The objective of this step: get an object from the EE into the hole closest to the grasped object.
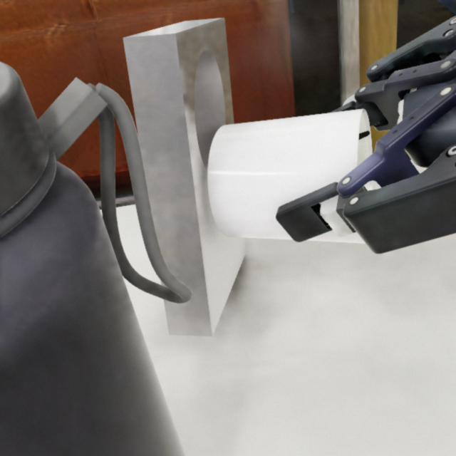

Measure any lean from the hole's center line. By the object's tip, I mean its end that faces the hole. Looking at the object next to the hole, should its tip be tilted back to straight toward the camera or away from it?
Its tip should be tilted back toward the camera.
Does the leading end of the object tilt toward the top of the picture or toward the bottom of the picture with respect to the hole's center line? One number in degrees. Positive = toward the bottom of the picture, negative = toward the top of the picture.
0.9
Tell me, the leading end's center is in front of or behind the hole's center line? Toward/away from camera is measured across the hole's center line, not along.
behind
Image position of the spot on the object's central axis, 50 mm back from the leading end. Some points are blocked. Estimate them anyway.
[311, 178]
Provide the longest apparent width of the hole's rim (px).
127 px
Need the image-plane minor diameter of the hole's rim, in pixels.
31 px
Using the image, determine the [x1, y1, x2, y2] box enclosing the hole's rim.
[194, 49, 225, 175]
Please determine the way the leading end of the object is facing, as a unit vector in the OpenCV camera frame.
[-0.94, 0.00, 0.34]
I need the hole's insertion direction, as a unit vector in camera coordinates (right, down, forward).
[-0.98, 0.00, 0.22]
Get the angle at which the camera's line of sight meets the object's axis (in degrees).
70.1°
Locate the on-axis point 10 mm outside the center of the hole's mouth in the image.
[228, 112]
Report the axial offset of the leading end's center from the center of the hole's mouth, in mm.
6.3 mm
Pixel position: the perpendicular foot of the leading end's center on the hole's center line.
[222, 113]
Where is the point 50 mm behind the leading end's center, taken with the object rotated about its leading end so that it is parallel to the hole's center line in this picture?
[313, 179]
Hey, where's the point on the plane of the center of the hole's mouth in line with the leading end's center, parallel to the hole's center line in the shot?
[217, 181]
